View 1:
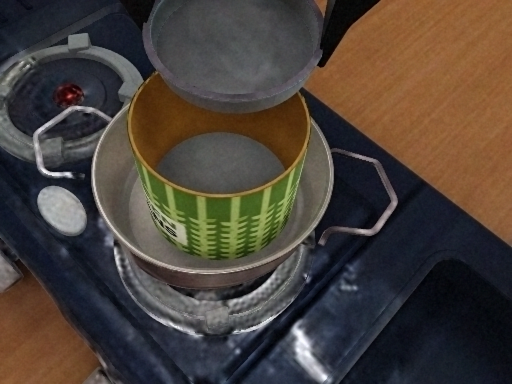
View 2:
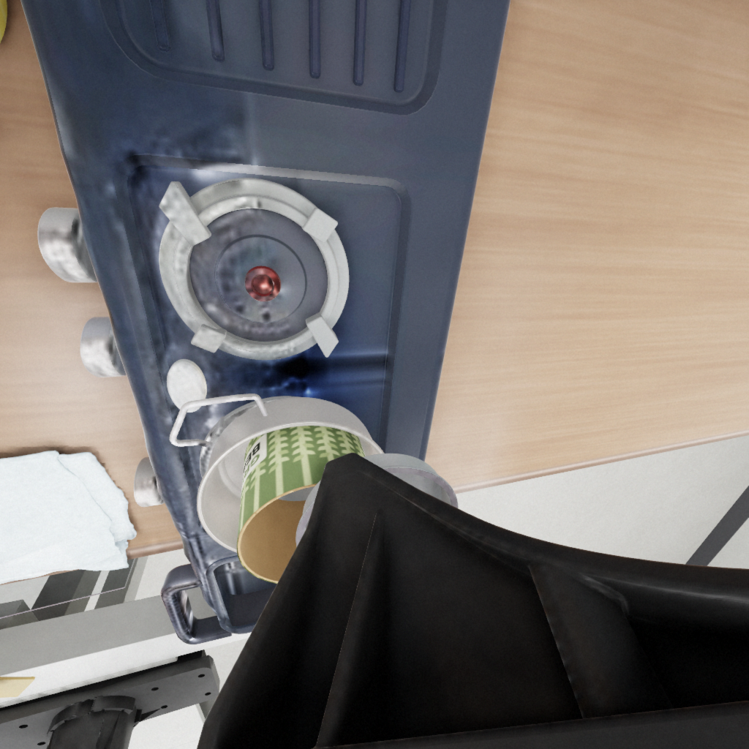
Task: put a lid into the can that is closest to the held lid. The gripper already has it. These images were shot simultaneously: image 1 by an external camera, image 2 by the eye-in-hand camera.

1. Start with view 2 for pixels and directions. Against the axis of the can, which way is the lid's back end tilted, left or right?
left
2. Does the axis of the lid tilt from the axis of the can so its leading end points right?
yes
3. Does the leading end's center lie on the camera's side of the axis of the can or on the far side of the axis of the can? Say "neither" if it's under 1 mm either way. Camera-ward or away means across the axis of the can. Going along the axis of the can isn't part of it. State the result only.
camera's side
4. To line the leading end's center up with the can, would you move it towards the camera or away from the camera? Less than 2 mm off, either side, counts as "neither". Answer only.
away
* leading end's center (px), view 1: (235, 49)
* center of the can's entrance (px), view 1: (220, 118)
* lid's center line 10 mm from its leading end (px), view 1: (235, 28)
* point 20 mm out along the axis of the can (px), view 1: (220, 77)
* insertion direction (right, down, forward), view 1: [-0.07, 0.50, 0.86]
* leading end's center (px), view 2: (375, 507)
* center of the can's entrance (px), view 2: (316, 537)
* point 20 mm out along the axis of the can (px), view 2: (322, 583)
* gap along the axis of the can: 4 mm
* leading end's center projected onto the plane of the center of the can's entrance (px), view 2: (372, 499)
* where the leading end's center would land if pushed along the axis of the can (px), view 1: (235, 57)
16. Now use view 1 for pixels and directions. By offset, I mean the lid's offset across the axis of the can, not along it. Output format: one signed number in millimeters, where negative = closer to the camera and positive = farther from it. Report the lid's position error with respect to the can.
29
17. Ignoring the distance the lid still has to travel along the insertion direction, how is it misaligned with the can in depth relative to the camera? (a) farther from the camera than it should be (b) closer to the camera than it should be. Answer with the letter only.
a
